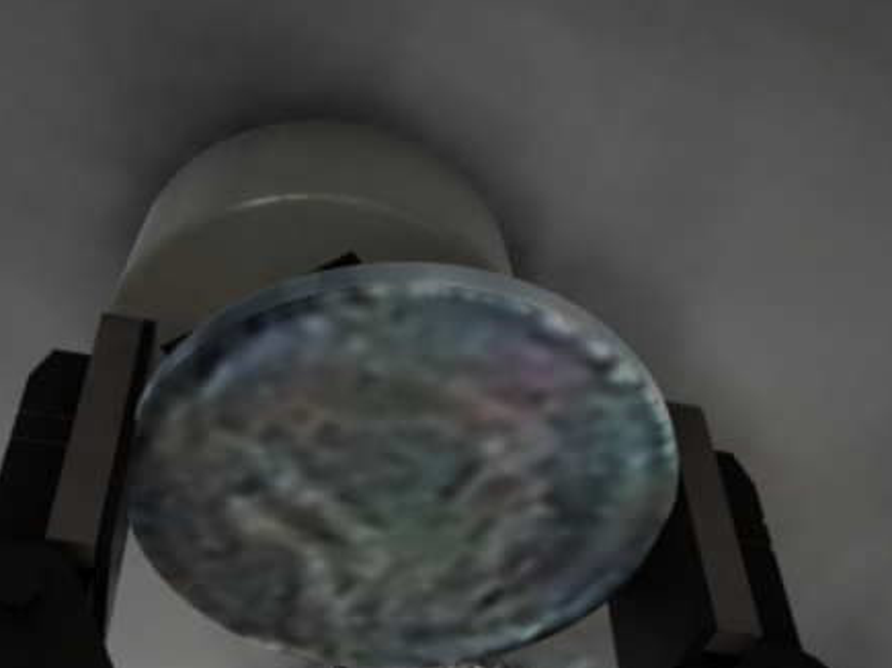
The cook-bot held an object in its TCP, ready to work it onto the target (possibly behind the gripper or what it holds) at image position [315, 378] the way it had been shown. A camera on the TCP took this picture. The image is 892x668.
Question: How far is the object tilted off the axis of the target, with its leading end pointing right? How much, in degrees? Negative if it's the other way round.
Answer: -0.9

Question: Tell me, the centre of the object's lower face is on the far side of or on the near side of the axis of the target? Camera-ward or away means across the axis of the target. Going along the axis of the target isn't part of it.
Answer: near side

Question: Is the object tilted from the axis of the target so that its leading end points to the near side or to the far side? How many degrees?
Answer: far side, 1.0°

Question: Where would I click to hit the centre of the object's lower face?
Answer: (396, 481)

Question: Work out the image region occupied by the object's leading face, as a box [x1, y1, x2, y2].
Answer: [126, 257, 672, 643]

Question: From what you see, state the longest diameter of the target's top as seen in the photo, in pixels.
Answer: 432 px

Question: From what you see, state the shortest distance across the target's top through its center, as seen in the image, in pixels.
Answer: 324 px

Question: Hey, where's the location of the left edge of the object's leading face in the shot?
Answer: (127, 476)

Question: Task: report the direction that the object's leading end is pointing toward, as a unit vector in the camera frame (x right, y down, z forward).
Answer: [0.02, -0.70, 0.72]

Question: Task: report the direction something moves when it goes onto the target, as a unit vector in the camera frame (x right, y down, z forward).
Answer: [0.04, -0.71, 0.70]

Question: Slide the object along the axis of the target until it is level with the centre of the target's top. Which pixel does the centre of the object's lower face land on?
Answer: (395, 336)
